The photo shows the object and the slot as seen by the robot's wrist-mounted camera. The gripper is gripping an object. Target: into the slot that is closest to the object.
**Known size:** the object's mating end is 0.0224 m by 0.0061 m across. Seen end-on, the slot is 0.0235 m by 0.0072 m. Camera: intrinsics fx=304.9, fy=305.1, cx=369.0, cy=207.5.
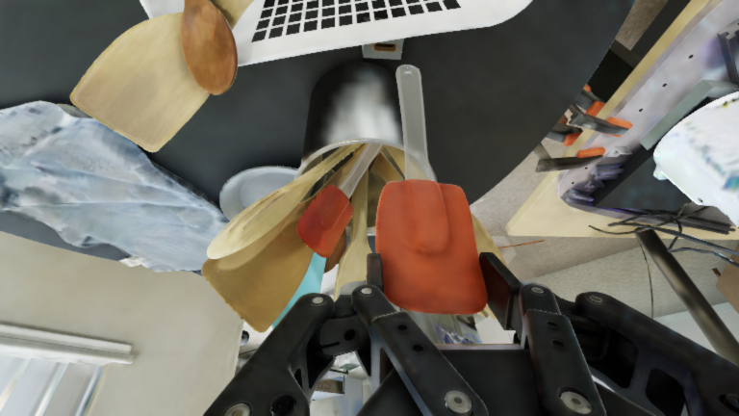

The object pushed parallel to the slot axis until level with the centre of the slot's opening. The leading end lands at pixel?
[402, 50]

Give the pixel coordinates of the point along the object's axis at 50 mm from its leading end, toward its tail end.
[410, 92]

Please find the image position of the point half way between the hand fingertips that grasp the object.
[427, 268]

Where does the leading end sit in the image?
[407, 66]

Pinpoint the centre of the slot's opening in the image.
[385, 47]

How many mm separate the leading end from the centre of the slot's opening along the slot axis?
35.5 mm

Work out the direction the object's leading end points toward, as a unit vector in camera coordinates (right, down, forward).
[0.02, -0.76, 0.64]

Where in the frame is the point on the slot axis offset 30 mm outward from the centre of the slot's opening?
[388, 60]

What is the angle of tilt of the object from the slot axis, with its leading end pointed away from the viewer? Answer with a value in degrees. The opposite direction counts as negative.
3

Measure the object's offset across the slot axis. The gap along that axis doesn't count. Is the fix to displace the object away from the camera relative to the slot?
No

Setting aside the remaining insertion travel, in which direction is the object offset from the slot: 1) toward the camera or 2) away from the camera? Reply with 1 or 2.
2
